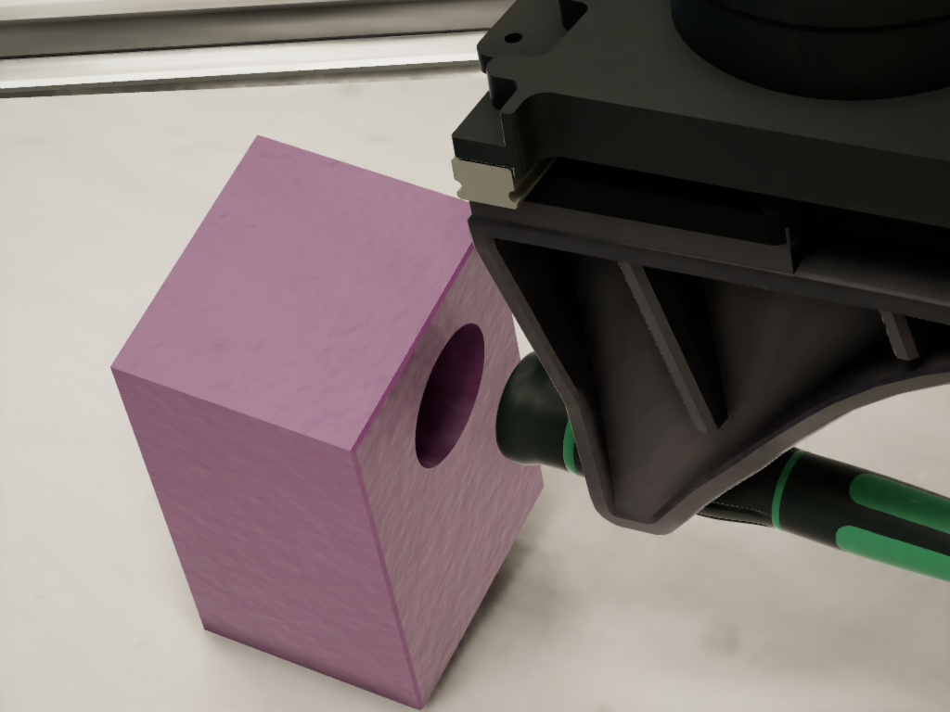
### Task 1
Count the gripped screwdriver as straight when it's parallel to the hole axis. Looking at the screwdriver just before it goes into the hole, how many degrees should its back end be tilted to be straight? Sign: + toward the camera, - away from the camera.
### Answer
-6°
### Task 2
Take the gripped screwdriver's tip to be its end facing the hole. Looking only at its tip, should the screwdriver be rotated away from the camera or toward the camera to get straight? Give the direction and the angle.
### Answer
Toward the camera, 6°
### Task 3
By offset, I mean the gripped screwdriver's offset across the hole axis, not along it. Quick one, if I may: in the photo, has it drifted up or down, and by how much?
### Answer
Up, 2.5 mm
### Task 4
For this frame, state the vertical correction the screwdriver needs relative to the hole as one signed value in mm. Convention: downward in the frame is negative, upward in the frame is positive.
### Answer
-2.5 mm
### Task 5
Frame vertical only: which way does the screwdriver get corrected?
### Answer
Toward the bottom
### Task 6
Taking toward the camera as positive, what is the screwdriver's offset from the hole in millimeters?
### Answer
-5.0 mm
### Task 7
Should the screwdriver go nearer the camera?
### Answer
Yes
